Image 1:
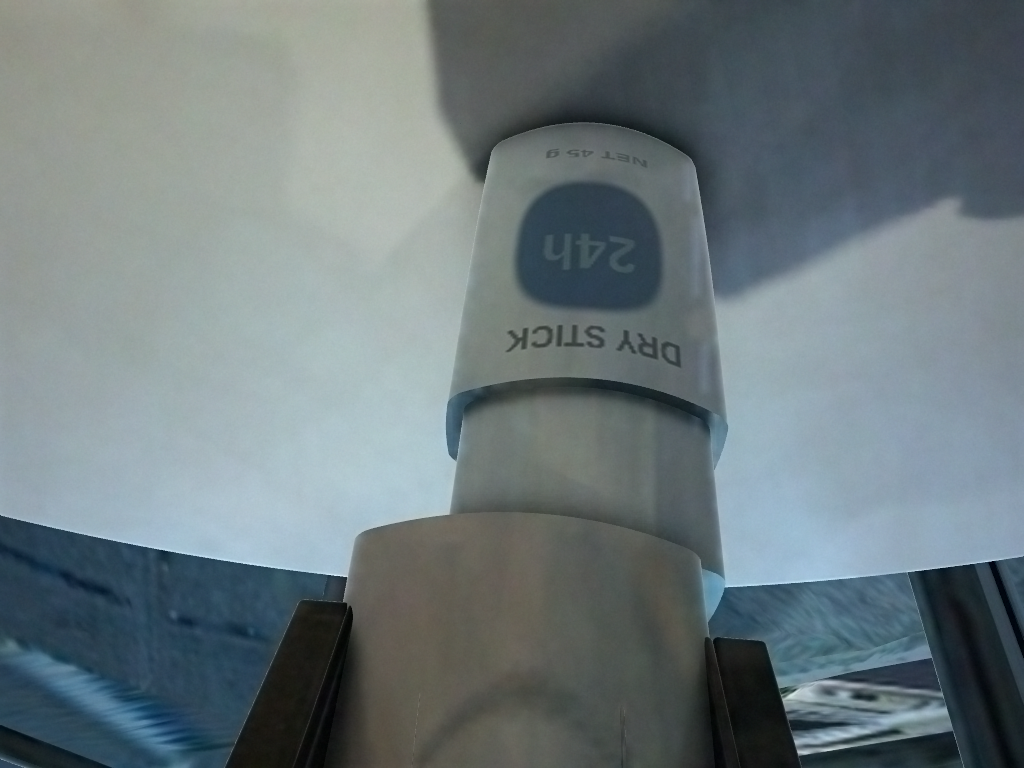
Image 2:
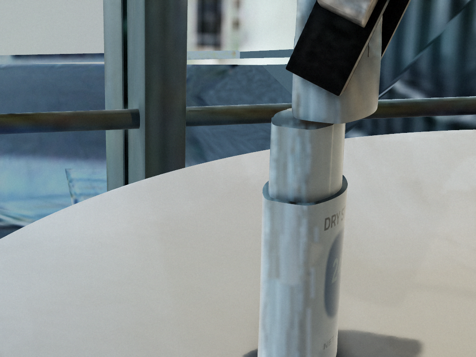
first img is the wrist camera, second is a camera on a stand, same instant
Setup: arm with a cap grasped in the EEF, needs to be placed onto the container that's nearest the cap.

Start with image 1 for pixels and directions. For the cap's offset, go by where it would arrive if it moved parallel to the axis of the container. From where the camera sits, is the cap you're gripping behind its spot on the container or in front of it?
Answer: In front
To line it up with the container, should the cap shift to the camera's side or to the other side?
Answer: the other side
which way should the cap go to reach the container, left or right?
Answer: right
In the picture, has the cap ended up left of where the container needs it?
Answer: Yes
